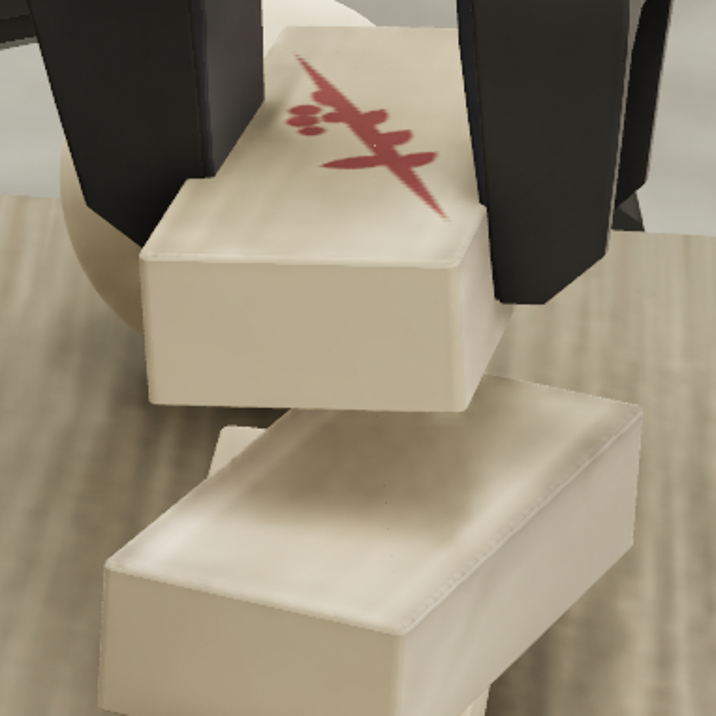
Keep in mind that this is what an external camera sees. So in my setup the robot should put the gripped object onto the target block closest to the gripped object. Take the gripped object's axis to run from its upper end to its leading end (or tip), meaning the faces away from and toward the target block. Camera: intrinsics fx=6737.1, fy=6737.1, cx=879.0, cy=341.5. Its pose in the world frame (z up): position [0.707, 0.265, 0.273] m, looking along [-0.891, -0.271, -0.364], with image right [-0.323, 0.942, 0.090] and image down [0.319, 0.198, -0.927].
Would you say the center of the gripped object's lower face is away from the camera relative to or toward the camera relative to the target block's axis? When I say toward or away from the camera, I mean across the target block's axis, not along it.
Away
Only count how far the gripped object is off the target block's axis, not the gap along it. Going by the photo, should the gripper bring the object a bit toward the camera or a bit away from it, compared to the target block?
A bit toward the camera, 14.7 mm.
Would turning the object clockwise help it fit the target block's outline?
Yes.
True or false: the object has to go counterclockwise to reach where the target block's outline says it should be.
False.
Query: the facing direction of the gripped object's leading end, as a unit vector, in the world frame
[-0.05, 0.11, -0.99]
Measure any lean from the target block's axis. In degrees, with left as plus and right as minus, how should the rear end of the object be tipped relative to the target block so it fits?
-7°
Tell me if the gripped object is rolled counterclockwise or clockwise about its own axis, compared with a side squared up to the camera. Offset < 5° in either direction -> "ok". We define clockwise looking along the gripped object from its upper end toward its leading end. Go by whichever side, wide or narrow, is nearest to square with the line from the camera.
Clockwise
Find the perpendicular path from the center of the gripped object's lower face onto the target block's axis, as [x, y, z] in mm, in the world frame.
[12.9, 7.3, 0.0]
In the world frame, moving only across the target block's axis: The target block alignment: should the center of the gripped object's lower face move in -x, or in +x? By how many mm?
+x, 12.9 mm
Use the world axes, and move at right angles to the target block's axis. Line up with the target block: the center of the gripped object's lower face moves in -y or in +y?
+y
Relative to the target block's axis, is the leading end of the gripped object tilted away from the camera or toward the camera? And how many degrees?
0°
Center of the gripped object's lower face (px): (374, 283)
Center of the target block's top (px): (383, 478)
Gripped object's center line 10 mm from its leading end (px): (368, 183)
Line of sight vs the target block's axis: 67°
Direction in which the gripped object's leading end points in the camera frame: [0.03, 0.93, 0.38]
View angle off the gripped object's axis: 69°
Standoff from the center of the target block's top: 13.5 mm
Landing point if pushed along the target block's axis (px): (365, 416)
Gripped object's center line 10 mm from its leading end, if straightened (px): (381, 183)
